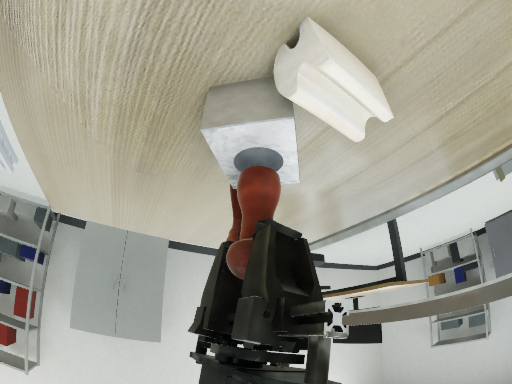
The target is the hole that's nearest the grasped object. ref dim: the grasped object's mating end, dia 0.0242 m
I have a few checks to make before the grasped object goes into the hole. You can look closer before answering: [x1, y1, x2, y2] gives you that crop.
[200, 120, 320, 240]
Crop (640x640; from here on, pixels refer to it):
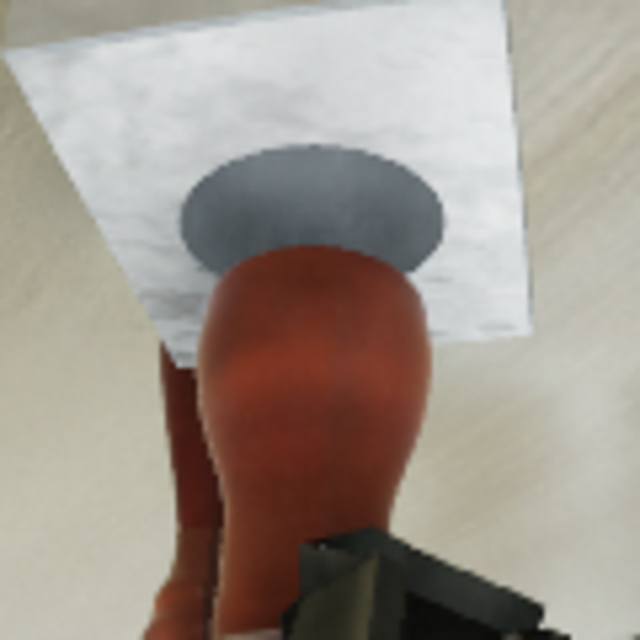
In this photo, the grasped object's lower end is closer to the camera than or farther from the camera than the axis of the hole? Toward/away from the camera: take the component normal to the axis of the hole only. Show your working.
Leading end at (316, 310), hole at (312, 227)
Gap along the axis ≈ 4.2 mm
Pushed straight in, it lands at (316, 276)
Its miss has a component of 48.9 px farther from the camera
Scale that way ≈ 5.33 px/mm
Offset = 48.9 / 5.33 = 9.2 mm
So: Farther
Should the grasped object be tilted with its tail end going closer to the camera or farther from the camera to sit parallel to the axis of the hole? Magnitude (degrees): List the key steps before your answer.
If it were straight, the grasped object would be seen about 59° from end-on
It's seen about 54° from end-on
Its tail end leans 59 - 54 = 5° closer to the camera, so its leading end points farther from the camera
So: 5° farther
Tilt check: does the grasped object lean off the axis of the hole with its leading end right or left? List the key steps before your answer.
Leading end at (316, 310)
20 mm back along its center line: (309, 475)
If it were straight, that would be at (317, 483)
The difference has a component of 8.0 px left
At about 10.18 px/mm, that's 8.0 / 10.18 = 0.8 mm
Its tail end leans asin(0.8 / 20) = 2° that way, so its leading end points right
So: Right
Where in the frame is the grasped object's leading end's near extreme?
(316, 240)
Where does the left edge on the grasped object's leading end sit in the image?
(206, 307)
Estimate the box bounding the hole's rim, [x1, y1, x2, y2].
[178, 144, 444, 298]
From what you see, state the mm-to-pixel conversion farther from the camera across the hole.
5.6
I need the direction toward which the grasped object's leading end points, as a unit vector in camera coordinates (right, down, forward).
[0.04, -0.84, 0.54]
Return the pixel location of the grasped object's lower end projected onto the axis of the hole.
(312, 262)
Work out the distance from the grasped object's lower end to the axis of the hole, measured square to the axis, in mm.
9.2
